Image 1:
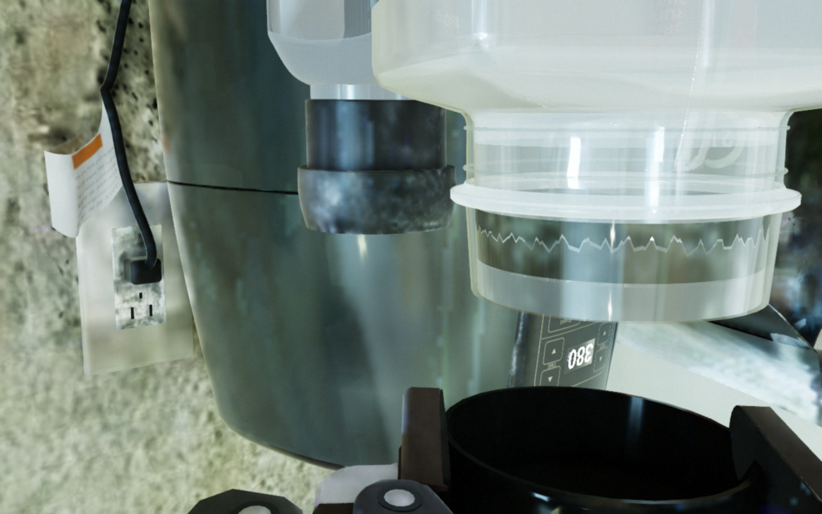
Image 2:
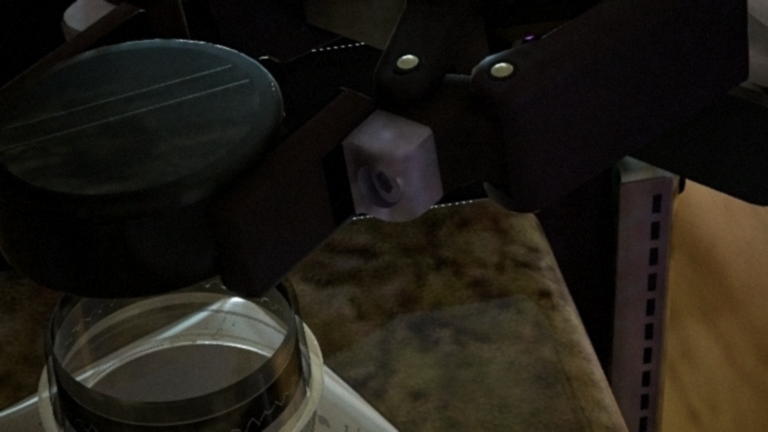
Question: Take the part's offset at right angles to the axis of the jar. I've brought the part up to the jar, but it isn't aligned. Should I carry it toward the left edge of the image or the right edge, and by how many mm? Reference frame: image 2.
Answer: The right edge, 1 mm
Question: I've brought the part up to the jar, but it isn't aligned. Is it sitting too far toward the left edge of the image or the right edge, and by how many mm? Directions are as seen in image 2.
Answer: The left edge, 1 mm
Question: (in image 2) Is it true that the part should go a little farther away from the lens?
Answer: No
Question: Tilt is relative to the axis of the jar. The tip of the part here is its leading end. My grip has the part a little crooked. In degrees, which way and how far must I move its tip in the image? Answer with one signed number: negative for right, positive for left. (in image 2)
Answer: 3°
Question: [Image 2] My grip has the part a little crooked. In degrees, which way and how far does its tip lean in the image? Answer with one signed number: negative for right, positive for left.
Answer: -3°
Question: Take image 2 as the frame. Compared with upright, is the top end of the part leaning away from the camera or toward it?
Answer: away
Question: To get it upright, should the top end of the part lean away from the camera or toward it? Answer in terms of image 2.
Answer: toward
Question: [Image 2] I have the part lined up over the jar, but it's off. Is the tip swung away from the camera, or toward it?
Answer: Toward the camera.
